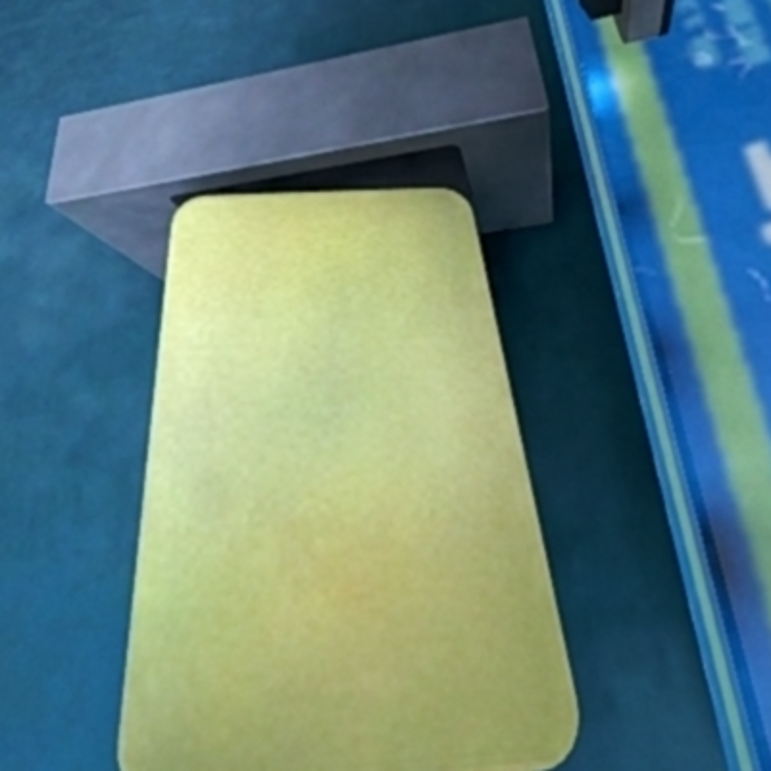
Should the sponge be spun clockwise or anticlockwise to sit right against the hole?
anticlockwise
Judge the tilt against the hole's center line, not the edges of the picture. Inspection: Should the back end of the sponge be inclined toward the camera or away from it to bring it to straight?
The back end should be inclined 8° away from the camera.
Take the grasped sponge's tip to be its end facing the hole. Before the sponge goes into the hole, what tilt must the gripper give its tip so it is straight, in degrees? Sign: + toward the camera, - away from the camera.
+8°
